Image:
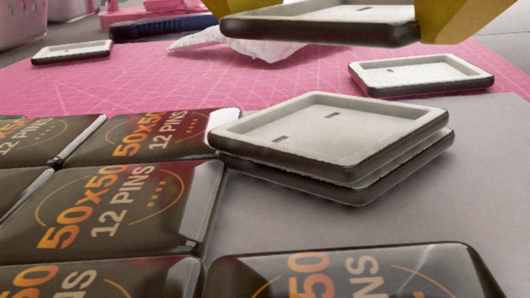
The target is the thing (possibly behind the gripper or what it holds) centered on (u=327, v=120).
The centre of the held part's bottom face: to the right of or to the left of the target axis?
Right
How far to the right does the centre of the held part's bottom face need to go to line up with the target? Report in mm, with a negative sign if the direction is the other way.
-9.8
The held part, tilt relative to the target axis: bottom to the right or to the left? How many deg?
0 degrees
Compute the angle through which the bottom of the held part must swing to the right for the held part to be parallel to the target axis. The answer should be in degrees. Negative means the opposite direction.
0
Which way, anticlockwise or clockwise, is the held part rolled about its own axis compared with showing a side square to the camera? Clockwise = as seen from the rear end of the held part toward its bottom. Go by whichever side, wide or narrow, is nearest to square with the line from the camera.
Clockwise
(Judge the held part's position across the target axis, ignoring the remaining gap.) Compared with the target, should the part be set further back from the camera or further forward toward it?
Further back
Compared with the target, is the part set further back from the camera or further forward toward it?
Further forward
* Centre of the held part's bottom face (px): x=362, y=30
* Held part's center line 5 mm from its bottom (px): x=361, y=9
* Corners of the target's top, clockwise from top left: x=199, y=131, x=312, y=88, x=455, y=108, x=350, y=170
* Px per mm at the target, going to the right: 3.6
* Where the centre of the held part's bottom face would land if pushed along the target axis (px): x=364, y=132
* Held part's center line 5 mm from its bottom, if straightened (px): x=361, y=9
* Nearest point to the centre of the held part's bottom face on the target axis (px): x=322, y=25
